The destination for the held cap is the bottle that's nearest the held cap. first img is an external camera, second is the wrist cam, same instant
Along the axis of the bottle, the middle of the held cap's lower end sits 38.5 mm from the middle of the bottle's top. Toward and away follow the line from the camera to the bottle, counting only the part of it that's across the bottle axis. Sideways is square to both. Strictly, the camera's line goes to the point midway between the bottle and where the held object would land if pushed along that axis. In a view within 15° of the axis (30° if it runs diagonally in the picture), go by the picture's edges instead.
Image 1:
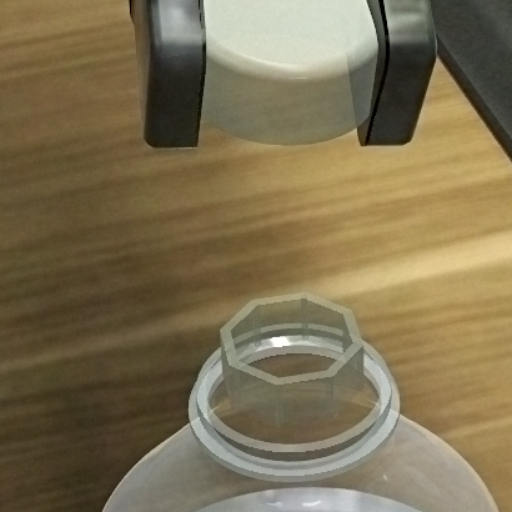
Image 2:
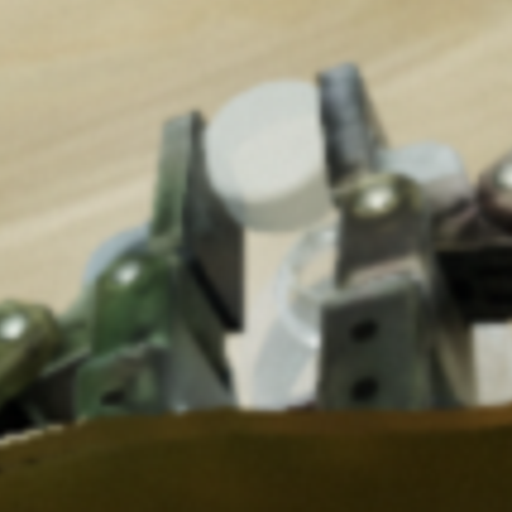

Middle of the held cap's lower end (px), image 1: [279, 87]
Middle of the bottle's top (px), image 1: [291, 337]
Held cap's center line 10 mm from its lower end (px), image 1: [284, 23]
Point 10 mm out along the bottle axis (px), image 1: [289, 280]
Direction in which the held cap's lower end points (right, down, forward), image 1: [-0.12, 0.81, 0.58]
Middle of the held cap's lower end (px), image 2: [289, 172]
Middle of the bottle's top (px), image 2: [331, 258]
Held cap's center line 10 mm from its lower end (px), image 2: [269, 139]
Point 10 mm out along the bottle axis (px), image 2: [320, 233]
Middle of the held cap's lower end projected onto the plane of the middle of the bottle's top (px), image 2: [335, 277]
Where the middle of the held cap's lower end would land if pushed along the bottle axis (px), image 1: [286, 316]
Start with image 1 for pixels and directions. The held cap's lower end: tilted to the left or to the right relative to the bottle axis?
Left
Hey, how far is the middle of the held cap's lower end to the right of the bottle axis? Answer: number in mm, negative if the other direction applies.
-0.6
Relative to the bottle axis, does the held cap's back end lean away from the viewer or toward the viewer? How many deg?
Toward, 2°
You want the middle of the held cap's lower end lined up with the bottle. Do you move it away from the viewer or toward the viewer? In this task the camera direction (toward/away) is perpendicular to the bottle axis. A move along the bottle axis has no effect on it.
Toward
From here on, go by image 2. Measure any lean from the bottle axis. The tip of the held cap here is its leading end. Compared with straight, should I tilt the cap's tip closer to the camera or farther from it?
Farther from the camera.
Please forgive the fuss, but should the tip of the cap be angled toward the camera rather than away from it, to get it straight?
No
